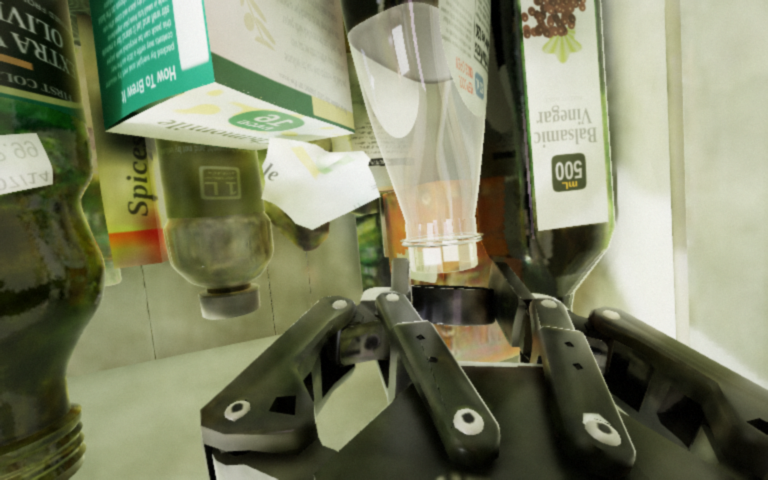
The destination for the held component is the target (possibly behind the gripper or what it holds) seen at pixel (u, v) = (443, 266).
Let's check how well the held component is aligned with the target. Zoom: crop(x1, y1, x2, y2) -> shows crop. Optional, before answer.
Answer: crop(360, 210, 500, 350)
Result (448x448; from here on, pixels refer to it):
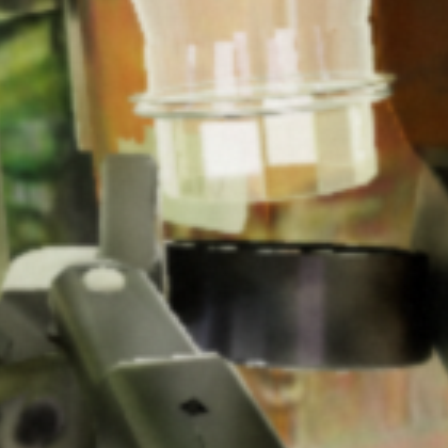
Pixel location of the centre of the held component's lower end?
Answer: (289, 243)
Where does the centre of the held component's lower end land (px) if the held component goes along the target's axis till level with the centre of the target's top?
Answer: (286, 197)
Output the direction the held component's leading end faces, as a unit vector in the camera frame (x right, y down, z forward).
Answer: [0.02, -1.00, 0.08]
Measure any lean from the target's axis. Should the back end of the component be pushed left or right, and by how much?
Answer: Right, 5°
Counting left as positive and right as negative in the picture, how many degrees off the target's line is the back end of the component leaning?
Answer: 5°
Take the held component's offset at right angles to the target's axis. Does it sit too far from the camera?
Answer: No.
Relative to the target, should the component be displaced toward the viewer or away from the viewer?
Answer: Away from the viewer
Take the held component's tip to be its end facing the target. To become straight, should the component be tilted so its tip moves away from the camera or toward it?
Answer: It should be tilted so its tip moves toward the camera.
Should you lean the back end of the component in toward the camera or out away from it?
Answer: away
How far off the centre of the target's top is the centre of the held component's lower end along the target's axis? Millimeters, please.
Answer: 6.8 mm
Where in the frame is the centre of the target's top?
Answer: (267, 182)
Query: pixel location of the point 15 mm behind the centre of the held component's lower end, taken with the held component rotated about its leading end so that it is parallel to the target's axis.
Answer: (297, 344)
